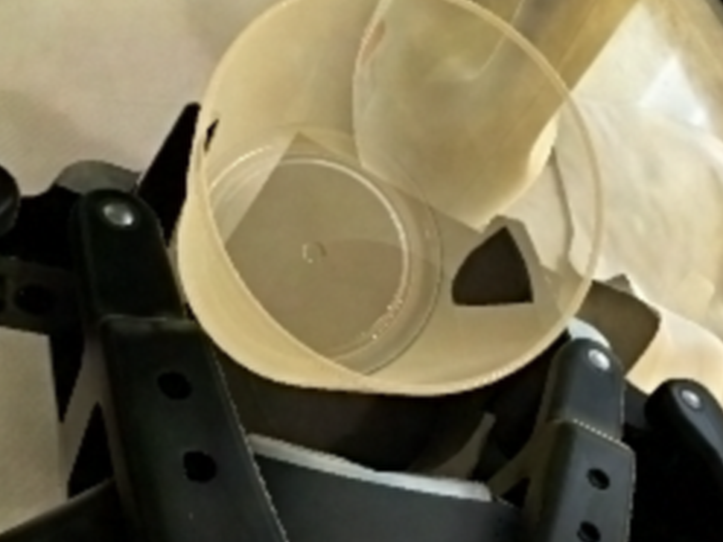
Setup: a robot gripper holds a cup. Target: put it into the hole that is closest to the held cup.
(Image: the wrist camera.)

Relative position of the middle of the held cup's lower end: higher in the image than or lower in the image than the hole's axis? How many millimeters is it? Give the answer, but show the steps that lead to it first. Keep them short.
Leading end at [312, 253], hole at [377, 354]
Gap along the axis ≈ 19.1 mm
Pushed straight in, it lands at [288, 285]
Its miss has a component of 63.0 px up in the image
Scale that way ≈ 3.73 px/mm
Offset = 63.0 / 3.73 = 16.9 mm
Answer: 16.9 mm higher

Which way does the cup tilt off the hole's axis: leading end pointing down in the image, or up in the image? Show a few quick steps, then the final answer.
Leading end at [312, 253]
50 mm back along its center line: [399, 184]
If it were straight, that would be at [404, 125]
The difference has a component of 56.7 px down in the image
At about 5.19 px/mm, that's 56.7 / 5.19 = 10.9 mm
Its back end leans asin(10.9 / 50) = 13° that way, so its leading end points up in the image
Answer: up

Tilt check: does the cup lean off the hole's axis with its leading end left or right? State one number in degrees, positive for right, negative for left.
2

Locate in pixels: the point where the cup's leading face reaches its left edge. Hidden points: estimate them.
[182, 236]

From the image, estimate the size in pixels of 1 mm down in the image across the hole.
3.8

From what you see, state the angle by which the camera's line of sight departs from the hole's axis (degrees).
29
